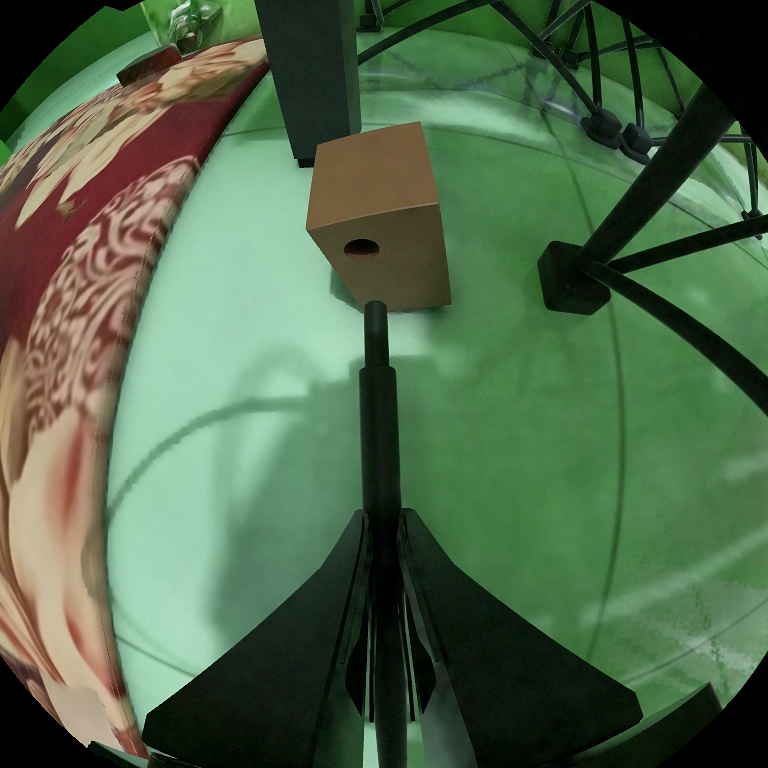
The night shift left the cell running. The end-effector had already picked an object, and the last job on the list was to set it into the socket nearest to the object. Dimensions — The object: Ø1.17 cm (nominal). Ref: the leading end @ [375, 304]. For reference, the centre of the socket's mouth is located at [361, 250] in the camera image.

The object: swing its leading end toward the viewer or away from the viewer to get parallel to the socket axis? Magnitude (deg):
0.8° away
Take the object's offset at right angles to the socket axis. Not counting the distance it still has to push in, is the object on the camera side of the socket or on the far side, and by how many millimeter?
On the far side, 1.8 mm.
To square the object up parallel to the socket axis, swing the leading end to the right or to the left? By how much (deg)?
0.3° left
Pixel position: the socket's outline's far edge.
[362, 260]
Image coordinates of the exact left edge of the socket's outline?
[343, 250]
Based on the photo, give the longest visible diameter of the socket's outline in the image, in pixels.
36
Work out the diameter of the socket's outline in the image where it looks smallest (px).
21
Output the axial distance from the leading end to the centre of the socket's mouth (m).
0.0220
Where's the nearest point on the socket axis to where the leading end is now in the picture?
[362, 302]
